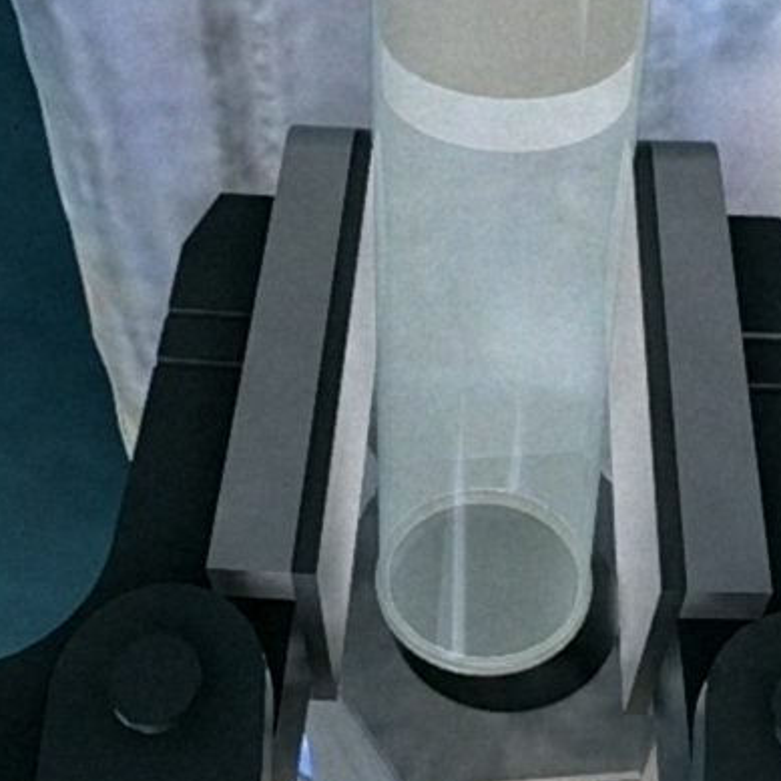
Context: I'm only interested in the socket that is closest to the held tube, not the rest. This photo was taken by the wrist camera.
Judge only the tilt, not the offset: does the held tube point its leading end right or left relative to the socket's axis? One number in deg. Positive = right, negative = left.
-1
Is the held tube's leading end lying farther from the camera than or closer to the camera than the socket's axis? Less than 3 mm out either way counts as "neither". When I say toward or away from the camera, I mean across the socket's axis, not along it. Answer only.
neither
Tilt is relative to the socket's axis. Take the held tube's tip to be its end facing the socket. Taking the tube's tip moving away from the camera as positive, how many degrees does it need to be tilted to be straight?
4°
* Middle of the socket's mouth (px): [504, 602]
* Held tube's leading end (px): [483, 581]
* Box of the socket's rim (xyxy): [388, 505, 620, 713]
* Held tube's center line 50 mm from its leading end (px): [502, 162]
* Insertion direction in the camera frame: [0.00, 0.79, 0.61]
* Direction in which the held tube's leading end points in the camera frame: [-0.03, 0.83, 0.55]
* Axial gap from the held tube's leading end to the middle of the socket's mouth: 3.3 mm
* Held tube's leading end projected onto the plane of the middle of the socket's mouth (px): [483, 601]
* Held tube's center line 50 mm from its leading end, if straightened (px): [488, 189]
